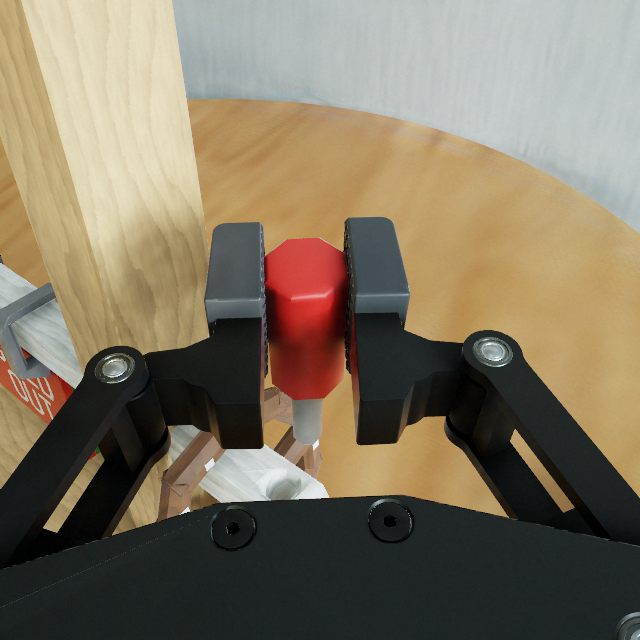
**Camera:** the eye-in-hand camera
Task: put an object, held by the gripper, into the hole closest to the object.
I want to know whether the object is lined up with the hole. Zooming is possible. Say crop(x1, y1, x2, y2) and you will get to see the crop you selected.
crop(200, 330, 420, 550)
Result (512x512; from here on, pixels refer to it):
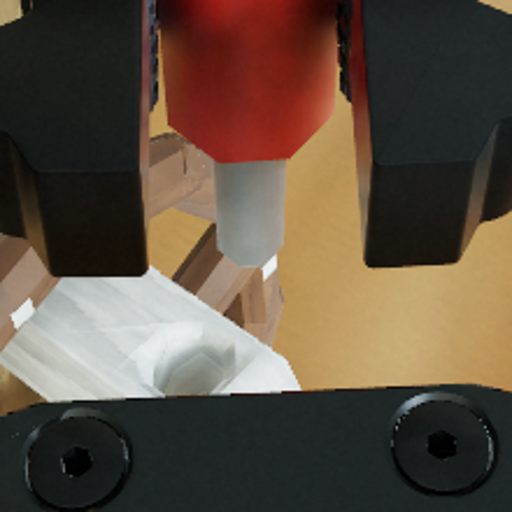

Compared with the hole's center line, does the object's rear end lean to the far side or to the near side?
Near side

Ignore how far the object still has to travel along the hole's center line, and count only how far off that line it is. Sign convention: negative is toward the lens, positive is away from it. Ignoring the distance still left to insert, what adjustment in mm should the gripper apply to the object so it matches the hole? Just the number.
-2.0

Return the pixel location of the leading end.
(250, 255)

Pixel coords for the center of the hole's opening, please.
(186, 362)

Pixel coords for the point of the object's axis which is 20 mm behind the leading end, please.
(248, 141)

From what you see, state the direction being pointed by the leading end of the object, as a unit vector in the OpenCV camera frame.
[-0.01, 0.61, 0.79]

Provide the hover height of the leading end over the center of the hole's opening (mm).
12.9 mm

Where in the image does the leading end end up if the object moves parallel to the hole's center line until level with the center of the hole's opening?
(253, 339)

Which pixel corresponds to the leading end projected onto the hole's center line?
(179, 278)
